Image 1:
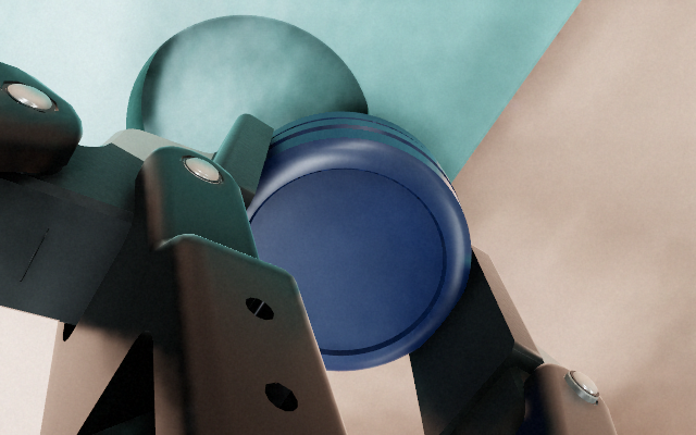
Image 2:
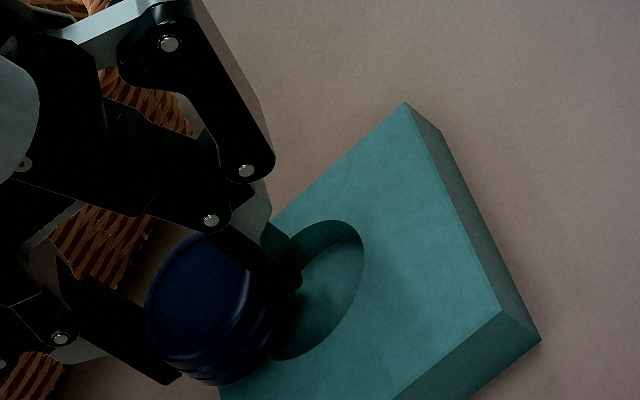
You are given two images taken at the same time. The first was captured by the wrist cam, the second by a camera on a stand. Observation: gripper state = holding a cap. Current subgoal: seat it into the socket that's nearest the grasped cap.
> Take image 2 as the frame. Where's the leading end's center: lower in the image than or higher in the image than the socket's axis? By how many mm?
lower, 18.1 mm
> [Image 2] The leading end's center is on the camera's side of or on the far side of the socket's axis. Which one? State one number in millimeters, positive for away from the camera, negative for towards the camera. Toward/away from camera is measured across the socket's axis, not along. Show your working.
Image 2: leading end at [238, 317], socket at [304, 288]
Image 1: leading end at [340, 222], socket at [250, 140]
Let g be the gap along the axis, d the offset away from image 2's camera, and s the offset downward in image 2
s ≈ 18.1 mm
In image 2 it looks 11.7 mm out along the axis: 0.81 g + 0.59 d - 0.01 s = 11.7
In image 1 it looks 11.1 mm out along the axis: 0.37 g + 0.9 d - 0.22 s = 11.1
Solving: g = 3.5 mm, d = 15.3 mm
Answer: 15.3
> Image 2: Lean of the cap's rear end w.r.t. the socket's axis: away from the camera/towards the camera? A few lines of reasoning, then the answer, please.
If it were straight, the cap would be seen about 56° from end-on
It's seen about 50° from end-on
Its rear end leans 56 - 50 = 6° towards the camera, so its leading end points away from the camera
Answer: towards
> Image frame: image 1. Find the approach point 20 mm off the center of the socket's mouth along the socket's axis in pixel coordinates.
[239, 183]
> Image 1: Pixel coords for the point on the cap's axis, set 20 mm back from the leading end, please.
[342, 267]
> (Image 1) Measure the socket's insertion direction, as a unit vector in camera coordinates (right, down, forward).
[-0.04, -0.46, 0.88]
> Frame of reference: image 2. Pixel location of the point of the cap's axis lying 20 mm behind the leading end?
[194, 289]
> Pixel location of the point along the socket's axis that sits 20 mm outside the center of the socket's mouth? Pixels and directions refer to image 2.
[257, 257]
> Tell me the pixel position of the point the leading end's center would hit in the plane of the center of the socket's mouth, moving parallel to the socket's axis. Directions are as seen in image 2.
[247, 323]
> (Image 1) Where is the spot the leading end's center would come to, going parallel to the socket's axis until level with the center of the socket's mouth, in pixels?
[339, 213]
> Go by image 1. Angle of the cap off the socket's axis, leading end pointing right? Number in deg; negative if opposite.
1
